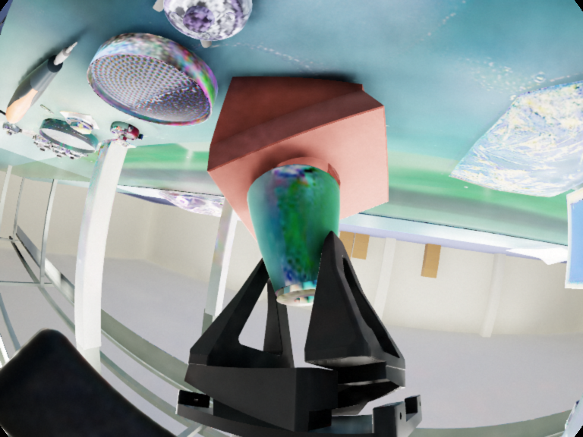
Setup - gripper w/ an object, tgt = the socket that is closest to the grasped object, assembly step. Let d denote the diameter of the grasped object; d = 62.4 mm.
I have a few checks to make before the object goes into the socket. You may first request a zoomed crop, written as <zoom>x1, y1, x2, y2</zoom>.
<zoom>150, 110, 430, 390</zoom>
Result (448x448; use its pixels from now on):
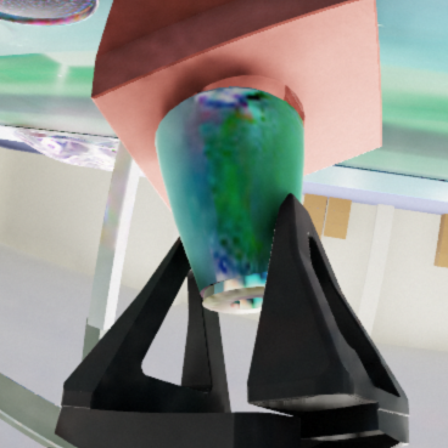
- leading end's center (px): (229, 135)
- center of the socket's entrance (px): (238, 135)
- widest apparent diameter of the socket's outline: 141 px
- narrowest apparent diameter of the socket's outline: 103 px
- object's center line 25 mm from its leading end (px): (234, 184)
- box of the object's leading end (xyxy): [159, 84, 298, 174]
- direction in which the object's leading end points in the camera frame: [-0.07, -0.82, 0.57]
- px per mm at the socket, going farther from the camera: 1.6
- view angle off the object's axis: 50°
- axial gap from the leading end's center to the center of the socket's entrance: 8.3 mm
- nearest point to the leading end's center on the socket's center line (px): (242, 147)
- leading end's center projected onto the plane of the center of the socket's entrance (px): (225, 123)
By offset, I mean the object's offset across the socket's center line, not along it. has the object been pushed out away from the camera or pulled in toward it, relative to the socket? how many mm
pulled in toward the camera, 9.4 mm
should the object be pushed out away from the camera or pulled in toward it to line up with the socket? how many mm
pushed out away from the camera, 9.4 mm
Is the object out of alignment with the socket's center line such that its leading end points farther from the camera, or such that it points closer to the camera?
closer
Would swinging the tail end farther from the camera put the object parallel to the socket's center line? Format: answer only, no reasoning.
no
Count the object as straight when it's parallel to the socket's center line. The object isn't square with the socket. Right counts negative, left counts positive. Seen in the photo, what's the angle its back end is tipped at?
10°
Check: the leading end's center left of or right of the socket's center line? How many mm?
3.7 mm left
